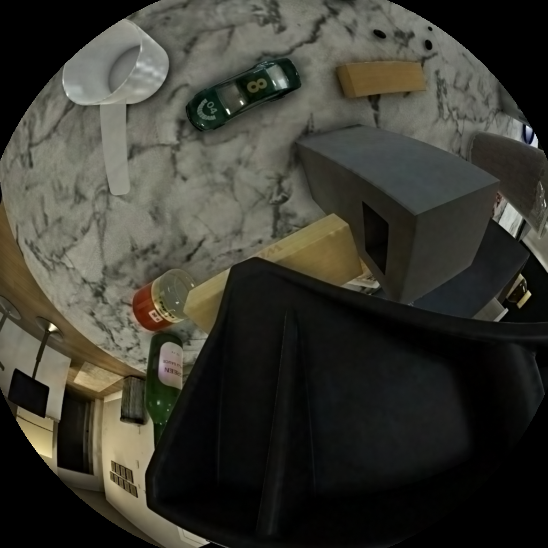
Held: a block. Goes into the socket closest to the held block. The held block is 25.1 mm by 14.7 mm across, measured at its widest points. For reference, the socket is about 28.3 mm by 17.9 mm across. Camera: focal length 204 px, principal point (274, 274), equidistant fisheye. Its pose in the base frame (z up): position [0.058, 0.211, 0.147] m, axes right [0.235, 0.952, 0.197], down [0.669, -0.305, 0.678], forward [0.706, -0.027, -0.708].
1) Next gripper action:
Tilt the block's rear end 5° up in the image and 3° toward the camera, pivoting on its leading end. Twist it 13° clockwise, as seen from its rear end. Move the block 2.6 mm down in the image and 3.7 mm toward the camera. Then slide it straight in.
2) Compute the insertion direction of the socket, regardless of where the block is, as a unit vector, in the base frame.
[-0.11, 0.99, 0.00]
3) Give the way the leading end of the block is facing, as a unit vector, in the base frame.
[-0.21, 0.98, -0.03]
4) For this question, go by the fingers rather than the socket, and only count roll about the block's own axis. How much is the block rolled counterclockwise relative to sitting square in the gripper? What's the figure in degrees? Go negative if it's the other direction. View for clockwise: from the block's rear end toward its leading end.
12
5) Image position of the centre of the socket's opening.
(375, 239)
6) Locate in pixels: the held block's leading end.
(349, 243)
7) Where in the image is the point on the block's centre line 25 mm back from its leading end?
(296, 270)
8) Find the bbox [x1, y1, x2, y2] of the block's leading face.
[333, 212, 364, 274]
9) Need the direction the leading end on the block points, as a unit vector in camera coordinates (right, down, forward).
[0.88, -0.45, -0.15]
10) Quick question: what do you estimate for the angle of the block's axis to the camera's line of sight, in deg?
76
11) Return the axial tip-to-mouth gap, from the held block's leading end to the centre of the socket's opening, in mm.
10.0
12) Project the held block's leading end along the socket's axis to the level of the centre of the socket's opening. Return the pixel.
(369, 235)
